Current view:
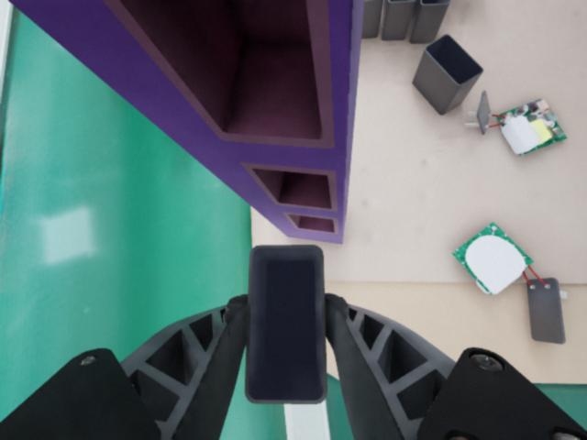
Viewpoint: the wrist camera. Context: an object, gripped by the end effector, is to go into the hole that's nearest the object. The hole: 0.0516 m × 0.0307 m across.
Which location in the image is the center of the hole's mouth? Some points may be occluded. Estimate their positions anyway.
(298, 191)
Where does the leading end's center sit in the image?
(288, 252)
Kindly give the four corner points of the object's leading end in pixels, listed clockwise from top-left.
(251, 245), (320, 244), (314, 258), (266, 258)
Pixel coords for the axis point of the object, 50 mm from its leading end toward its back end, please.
(288, 369)
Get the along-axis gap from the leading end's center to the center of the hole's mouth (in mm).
29.2 mm
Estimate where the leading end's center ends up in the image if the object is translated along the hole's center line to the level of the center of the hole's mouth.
(298, 193)
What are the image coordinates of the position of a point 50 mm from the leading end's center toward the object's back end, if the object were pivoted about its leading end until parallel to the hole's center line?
(270, 365)
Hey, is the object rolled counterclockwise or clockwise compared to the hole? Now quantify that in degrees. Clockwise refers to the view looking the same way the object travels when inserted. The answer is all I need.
clockwise, 8°
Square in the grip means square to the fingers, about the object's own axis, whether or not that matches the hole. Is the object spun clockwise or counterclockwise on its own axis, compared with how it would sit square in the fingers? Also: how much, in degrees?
counterclockwise, 1°
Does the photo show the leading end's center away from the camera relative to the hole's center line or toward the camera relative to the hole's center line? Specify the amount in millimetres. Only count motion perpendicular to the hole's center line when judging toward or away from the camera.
away, 3.3 mm
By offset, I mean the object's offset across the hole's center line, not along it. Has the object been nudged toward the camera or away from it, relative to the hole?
Away from it
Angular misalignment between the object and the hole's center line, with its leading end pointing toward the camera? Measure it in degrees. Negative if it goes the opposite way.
-3
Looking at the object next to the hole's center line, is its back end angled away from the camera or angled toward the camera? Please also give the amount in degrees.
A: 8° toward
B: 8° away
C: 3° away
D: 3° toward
D
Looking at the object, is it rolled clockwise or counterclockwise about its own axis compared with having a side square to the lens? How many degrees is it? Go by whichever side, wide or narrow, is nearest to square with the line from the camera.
counterclockwise, 2°
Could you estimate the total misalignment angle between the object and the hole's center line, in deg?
10°
